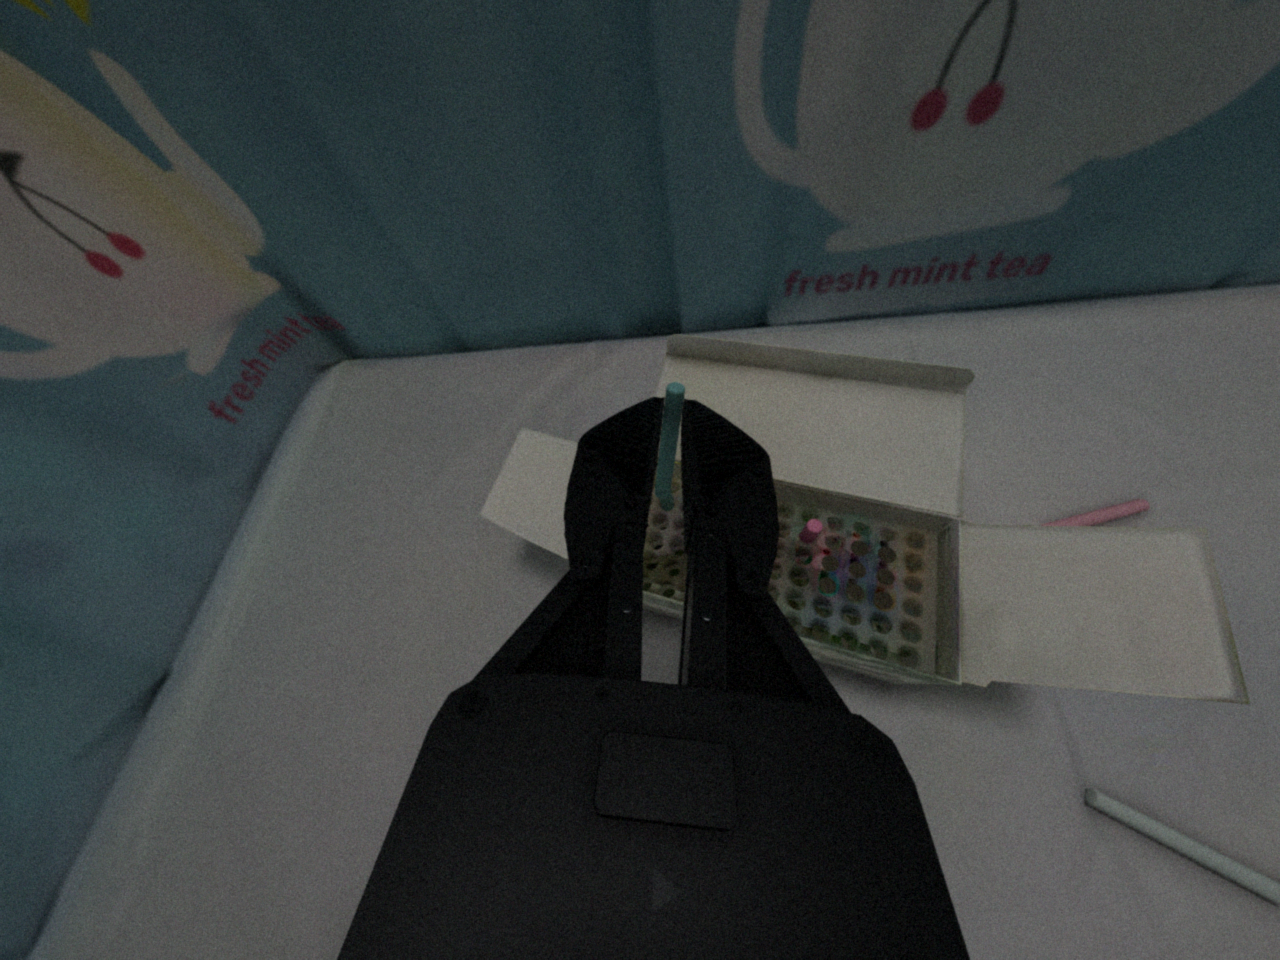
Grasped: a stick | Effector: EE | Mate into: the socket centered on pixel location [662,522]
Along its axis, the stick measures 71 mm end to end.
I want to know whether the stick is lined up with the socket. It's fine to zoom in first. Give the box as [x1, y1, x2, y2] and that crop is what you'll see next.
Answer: [610, 450, 710, 550]
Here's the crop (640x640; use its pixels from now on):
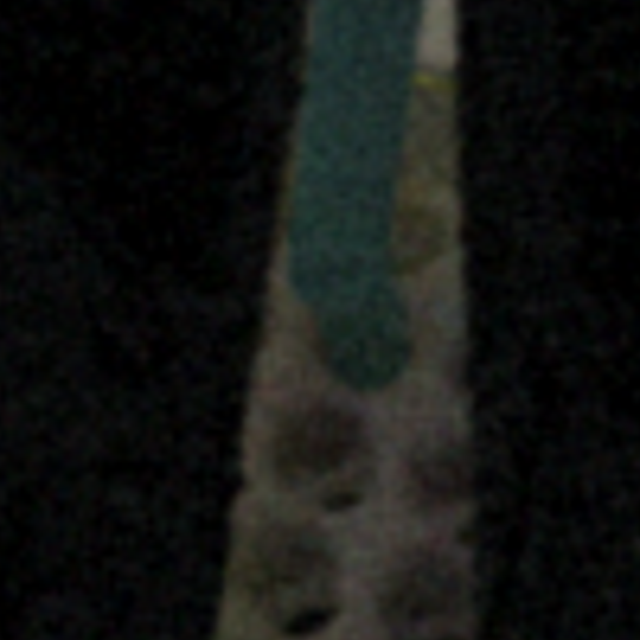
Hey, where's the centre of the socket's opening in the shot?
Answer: (333, 467)
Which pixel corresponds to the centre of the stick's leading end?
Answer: (334, 275)
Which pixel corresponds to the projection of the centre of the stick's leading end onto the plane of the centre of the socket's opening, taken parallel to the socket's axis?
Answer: (363, 393)
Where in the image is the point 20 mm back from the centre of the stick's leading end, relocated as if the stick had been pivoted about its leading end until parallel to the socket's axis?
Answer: (309, 173)
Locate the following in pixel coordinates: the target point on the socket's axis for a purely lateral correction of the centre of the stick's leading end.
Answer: (300, 356)
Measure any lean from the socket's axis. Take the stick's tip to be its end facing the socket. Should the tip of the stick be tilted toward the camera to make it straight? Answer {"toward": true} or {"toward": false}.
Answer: {"toward": false}
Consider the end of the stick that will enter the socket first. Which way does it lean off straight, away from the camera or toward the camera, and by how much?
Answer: Toward the camera, 13°
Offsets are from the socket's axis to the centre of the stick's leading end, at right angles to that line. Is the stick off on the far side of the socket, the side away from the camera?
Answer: Yes
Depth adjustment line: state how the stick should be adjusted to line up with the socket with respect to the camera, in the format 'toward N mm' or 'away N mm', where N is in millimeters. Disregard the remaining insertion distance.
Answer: toward 6.4 mm
